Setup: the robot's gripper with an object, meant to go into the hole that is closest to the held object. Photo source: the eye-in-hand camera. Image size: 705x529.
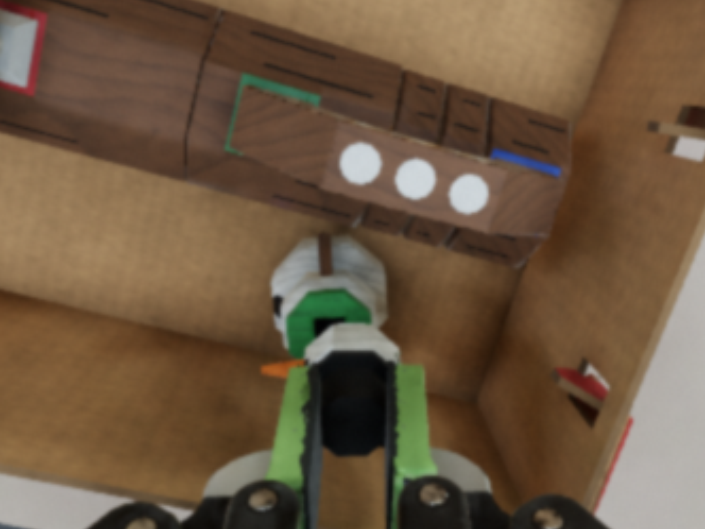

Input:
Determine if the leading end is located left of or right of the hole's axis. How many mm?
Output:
6.3 mm right
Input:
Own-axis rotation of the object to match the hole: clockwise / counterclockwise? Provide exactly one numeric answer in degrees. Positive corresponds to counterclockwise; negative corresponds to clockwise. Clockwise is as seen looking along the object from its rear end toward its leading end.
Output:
4.8
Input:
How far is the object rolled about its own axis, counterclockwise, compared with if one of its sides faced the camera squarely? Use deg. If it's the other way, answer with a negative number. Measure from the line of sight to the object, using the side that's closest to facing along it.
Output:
-1.5
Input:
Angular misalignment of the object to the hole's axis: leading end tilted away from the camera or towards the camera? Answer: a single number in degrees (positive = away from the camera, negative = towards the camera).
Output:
-9.5
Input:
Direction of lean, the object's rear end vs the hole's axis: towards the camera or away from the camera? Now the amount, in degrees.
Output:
9.5° away
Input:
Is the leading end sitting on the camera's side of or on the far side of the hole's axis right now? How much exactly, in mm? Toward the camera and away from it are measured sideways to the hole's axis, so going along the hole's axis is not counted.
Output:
3.2 mm to the camera's side
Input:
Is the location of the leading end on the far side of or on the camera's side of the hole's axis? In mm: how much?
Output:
3.2 mm to the camera's side
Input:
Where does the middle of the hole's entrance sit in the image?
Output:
x=329, y=333
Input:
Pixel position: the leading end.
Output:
x=351, y=330
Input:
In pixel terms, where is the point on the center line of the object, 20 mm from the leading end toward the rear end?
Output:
x=352, y=370
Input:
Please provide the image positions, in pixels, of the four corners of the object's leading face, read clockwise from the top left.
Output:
x=339, y=320, x=363, y=320, x=363, y=340, x=339, y=340
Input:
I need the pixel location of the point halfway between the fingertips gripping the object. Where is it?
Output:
x=353, y=402
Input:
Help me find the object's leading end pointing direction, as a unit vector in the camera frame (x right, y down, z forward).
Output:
[-0.08, -0.42, 0.91]
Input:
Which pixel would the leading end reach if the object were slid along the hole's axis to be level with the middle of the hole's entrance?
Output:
x=351, y=322
